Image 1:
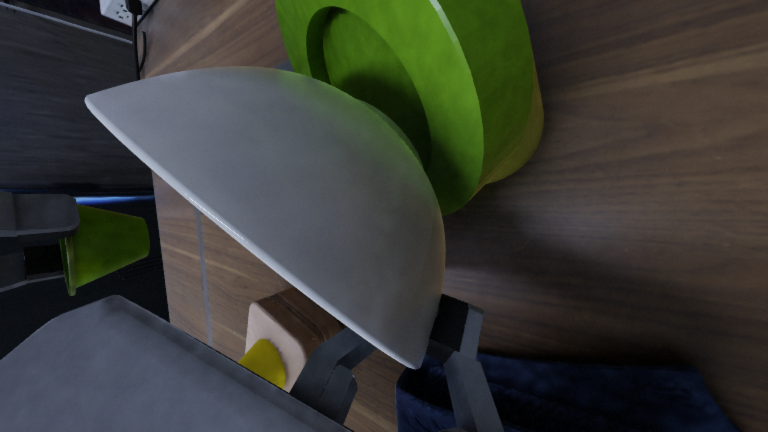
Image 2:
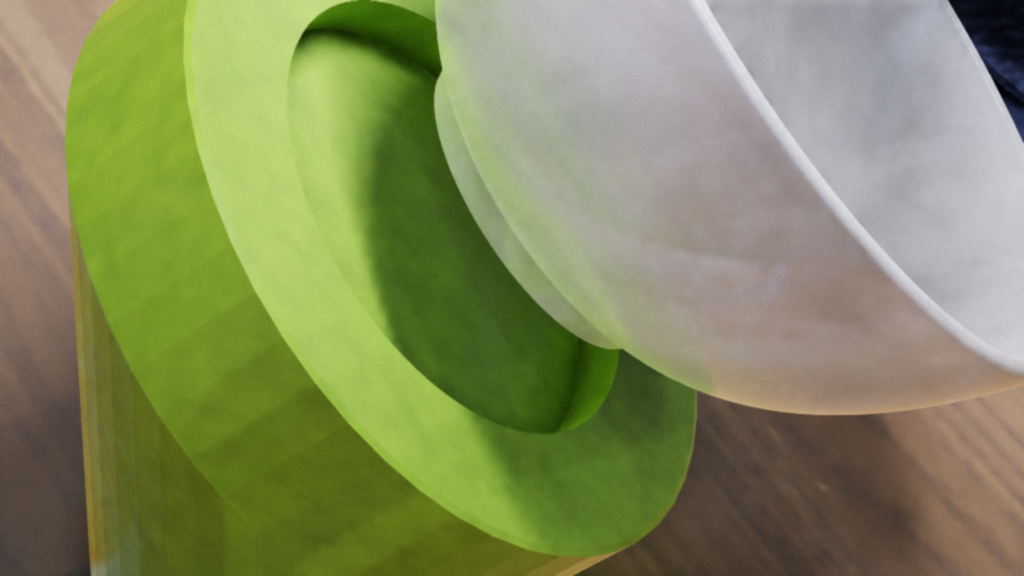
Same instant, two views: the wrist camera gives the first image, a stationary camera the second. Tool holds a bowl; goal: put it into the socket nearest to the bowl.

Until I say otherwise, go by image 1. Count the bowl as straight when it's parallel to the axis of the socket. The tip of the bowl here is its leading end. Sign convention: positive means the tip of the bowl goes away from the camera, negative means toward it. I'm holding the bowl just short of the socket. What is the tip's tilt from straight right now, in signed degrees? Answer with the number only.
3
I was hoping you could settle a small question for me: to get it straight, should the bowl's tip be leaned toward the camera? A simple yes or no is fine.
Yes
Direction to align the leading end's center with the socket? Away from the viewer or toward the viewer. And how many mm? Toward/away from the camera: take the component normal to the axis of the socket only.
3.0 mm toward
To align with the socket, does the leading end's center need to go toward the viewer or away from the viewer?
toward
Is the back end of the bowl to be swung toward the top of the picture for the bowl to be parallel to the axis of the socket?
yes
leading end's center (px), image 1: (375, 151)
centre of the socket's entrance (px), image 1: (364, 113)
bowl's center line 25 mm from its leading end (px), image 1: (342, 185)
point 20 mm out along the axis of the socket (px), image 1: (331, 136)
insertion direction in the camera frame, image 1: [0.71, -0.63, 0.30]
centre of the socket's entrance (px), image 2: (461, 212)
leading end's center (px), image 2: (539, 204)
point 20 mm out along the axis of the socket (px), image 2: (547, 158)
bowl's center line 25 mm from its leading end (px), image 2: (653, 131)
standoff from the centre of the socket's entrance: 4.6 mm
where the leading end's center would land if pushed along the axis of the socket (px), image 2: (520, 216)
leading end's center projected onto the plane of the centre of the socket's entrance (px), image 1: (382, 146)
